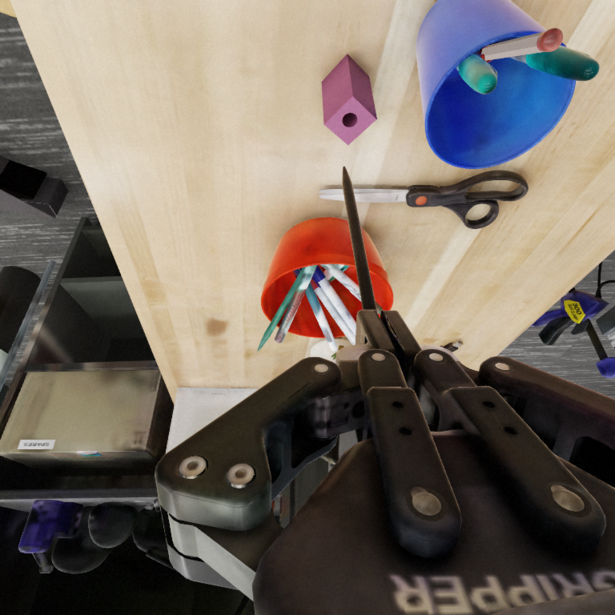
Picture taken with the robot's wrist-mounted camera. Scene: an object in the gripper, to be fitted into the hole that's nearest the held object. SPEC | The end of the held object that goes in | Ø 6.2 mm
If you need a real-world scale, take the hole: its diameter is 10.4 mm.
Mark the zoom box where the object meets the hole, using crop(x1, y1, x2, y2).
crop(260, 100, 380, 220)
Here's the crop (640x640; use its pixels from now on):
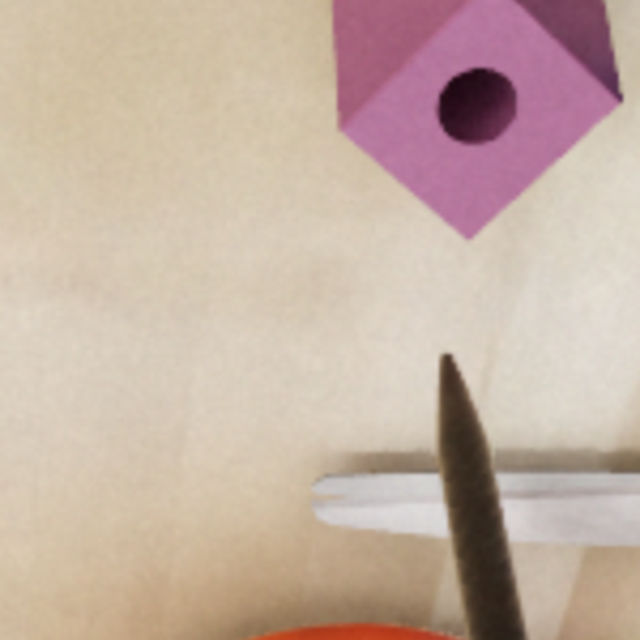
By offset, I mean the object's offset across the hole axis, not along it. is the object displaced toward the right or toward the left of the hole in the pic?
toward the left
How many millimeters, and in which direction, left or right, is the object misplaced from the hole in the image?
7.1 mm, left
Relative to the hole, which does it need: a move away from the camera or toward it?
toward
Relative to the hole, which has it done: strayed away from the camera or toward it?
away
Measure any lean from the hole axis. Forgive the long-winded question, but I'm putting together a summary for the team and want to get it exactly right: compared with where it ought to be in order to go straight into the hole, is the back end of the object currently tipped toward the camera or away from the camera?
Toward
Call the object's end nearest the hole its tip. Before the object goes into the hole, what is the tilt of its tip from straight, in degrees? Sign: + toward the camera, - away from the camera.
-7°
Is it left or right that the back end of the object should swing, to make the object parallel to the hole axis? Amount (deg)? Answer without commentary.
Left, 3°
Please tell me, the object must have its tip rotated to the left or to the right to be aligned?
To the right.
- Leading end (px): (446, 358)
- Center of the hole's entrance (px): (477, 106)
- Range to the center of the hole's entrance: 30.9 cm
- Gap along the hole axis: 42.8 mm
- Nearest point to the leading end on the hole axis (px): (501, 314)
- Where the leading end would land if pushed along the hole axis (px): (427, 150)
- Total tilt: 8°
